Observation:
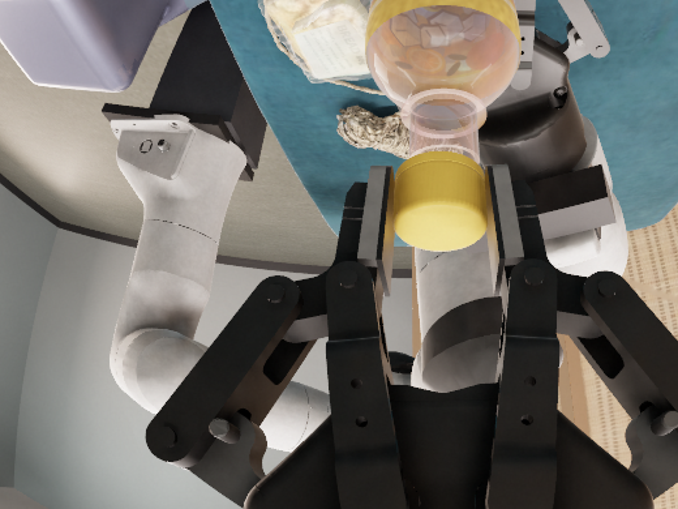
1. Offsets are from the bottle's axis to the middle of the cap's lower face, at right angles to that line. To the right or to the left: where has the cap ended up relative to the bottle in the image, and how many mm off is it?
To the left, 1.7 mm

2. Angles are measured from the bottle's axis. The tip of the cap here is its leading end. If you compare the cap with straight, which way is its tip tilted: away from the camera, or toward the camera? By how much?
Away from the camera, 14 degrees

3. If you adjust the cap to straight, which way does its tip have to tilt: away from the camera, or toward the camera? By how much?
Toward the camera, 14 degrees

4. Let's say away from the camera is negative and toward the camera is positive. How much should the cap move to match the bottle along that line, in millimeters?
-2.6 mm

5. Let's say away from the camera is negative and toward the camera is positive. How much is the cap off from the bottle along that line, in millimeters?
+2.6 mm

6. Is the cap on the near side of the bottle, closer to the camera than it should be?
Yes
